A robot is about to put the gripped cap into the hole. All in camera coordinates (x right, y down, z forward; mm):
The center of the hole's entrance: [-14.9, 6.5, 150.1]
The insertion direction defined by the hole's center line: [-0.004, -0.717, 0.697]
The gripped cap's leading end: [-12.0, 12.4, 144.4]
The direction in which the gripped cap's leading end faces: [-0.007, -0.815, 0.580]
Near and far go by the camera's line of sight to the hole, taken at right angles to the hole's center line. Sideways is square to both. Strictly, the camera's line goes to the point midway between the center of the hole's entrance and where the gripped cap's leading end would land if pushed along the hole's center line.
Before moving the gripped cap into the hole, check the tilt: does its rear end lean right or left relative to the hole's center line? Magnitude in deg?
Right, 1.2 degrees
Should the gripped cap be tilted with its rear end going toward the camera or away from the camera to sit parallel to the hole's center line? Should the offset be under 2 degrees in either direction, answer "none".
Toward
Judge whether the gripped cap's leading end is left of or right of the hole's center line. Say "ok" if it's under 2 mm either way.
Right
